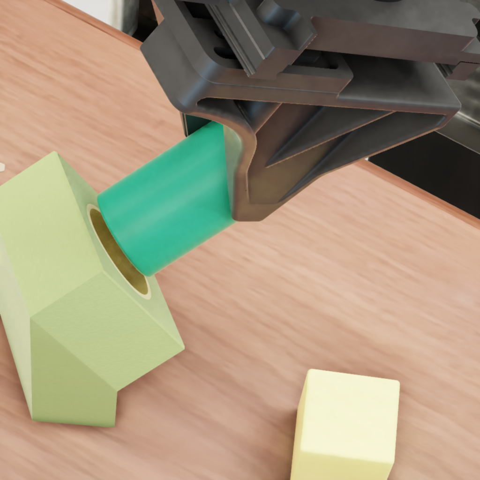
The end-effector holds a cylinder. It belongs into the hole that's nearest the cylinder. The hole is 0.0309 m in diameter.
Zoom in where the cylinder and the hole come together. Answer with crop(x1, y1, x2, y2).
crop(40, 160, 250, 370)
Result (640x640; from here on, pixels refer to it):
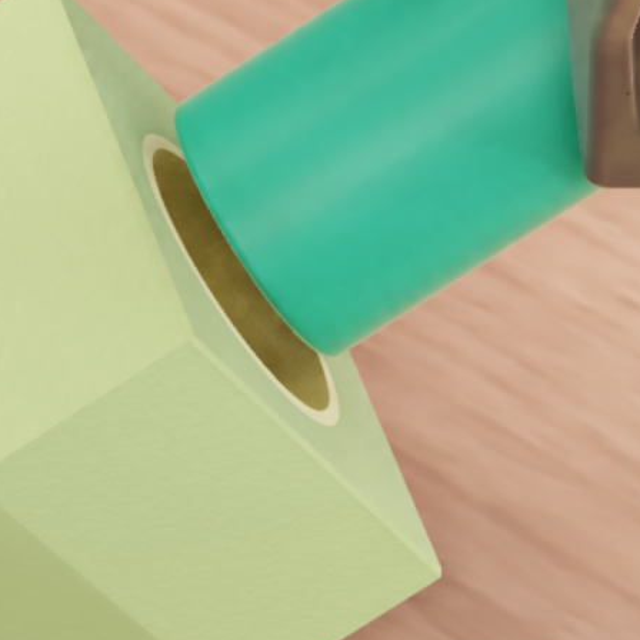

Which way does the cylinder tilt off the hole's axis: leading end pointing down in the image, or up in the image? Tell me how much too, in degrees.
Up, 1°

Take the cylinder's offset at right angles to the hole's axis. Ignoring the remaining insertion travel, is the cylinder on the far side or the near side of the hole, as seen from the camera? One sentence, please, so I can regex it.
It is on the far side.

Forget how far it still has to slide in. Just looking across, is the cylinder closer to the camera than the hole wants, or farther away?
farther away

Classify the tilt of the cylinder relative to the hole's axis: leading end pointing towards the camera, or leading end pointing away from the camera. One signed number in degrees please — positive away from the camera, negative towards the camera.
-1

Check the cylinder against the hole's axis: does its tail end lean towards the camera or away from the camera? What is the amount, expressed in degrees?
Away, 1°

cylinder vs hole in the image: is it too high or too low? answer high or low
high

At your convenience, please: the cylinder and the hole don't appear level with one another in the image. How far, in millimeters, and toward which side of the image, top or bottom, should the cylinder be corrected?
Toward the bottom, 3.2 mm
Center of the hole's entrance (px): [241, 279]
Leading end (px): [252, 233]
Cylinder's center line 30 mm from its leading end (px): [506, 76]
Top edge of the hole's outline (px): [157, 148]
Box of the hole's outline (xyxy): [152, 149, 329, 410]
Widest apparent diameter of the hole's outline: 310 px
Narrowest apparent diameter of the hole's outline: 64 px
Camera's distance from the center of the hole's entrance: 51.6 cm
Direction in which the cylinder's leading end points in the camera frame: [-0.85, 0.52, 0.12]
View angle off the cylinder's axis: 80°
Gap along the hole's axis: 3.0 mm
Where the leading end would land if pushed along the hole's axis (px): [227, 249]
